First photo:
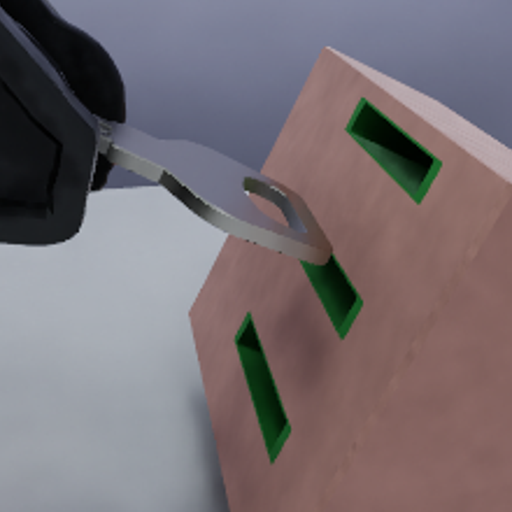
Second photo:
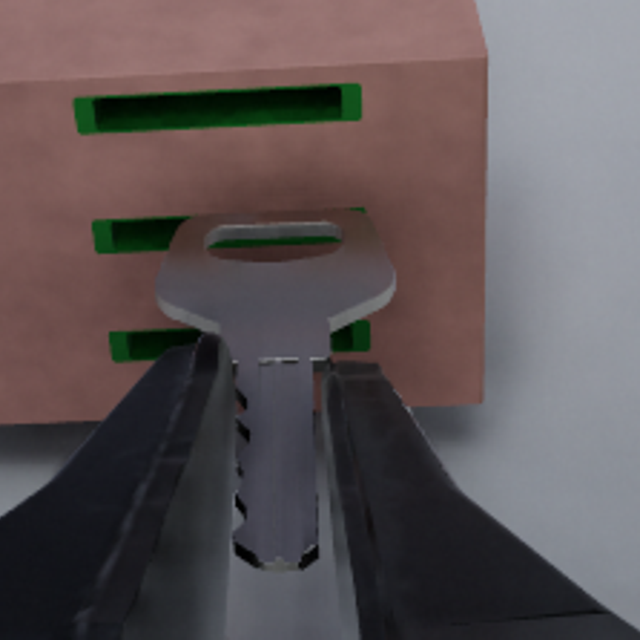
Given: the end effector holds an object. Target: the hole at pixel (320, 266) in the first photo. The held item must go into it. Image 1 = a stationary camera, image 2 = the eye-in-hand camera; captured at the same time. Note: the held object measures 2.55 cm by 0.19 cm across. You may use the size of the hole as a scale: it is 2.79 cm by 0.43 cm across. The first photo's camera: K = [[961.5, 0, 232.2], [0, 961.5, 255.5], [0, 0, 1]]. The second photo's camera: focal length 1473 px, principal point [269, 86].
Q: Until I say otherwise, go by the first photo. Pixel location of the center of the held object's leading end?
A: [314, 229]
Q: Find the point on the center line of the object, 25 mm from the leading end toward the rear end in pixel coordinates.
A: [112, 139]
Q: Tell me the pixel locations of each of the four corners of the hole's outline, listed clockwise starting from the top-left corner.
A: [305, 213], [357, 297], [338, 330], [291, 241]
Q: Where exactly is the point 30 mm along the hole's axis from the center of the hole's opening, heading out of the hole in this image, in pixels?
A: [92, 169]
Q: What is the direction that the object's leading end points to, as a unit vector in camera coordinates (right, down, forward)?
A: [0.89, 0.37, 0.28]
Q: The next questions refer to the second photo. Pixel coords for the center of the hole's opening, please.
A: [229, 230]
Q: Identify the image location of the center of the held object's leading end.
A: [274, 217]
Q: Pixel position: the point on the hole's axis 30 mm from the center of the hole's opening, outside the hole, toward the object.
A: [220, 408]
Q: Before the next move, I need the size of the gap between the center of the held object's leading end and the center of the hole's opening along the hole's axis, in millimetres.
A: 5.0 mm
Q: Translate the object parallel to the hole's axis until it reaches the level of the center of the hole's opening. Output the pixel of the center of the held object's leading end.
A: [274, 191]
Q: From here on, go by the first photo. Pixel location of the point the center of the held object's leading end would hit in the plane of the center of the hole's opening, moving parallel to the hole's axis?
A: [352, 245]
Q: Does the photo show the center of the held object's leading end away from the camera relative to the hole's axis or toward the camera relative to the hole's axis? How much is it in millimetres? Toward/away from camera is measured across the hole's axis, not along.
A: toward, 6.8 mm
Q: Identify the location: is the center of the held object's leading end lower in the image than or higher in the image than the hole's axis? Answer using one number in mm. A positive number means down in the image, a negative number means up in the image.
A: -3.7
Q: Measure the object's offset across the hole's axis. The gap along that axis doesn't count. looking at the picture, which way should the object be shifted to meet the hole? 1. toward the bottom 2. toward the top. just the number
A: 1
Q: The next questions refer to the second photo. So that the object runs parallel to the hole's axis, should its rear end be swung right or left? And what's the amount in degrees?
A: 0°
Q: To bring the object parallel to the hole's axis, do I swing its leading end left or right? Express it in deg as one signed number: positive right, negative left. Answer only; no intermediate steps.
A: 0
